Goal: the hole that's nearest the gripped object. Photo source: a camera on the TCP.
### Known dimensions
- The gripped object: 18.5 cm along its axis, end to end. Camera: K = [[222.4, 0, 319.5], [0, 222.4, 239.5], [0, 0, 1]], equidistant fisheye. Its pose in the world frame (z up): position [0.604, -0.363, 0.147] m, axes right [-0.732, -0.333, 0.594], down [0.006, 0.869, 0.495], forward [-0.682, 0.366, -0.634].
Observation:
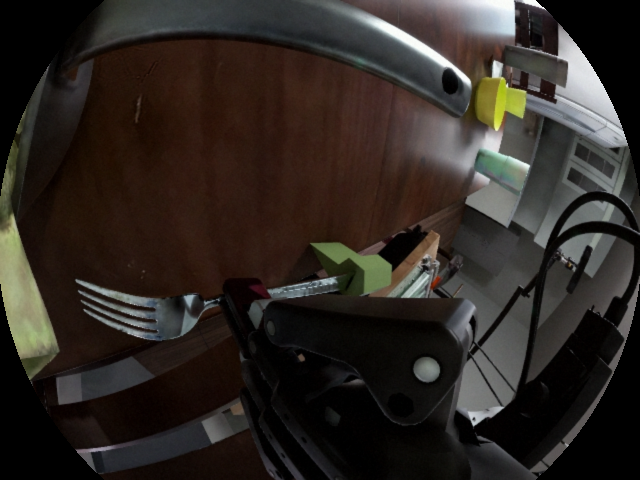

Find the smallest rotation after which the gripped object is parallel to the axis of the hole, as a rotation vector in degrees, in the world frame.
[0, 3, 4]
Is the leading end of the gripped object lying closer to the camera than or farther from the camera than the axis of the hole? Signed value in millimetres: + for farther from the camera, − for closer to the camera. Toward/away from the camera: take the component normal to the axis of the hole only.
-1.5
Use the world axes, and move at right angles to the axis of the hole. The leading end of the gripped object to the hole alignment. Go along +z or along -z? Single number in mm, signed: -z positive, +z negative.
+1.3
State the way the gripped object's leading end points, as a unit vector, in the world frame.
[-1.00, 0.06, -0.06]
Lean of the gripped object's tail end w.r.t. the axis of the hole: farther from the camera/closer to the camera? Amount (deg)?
closer, 5°
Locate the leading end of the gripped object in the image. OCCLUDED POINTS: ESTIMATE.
x=349, y=279
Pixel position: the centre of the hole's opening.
x=348, y=279
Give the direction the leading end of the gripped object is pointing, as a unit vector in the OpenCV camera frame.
[0.67, 0.02, 0.74]
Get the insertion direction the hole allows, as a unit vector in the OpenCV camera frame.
[0.73, -0.01, 0.68]
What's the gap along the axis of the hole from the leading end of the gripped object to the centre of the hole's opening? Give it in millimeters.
1.2 mm
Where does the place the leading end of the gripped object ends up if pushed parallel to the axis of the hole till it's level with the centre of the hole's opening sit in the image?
x=350, y=279
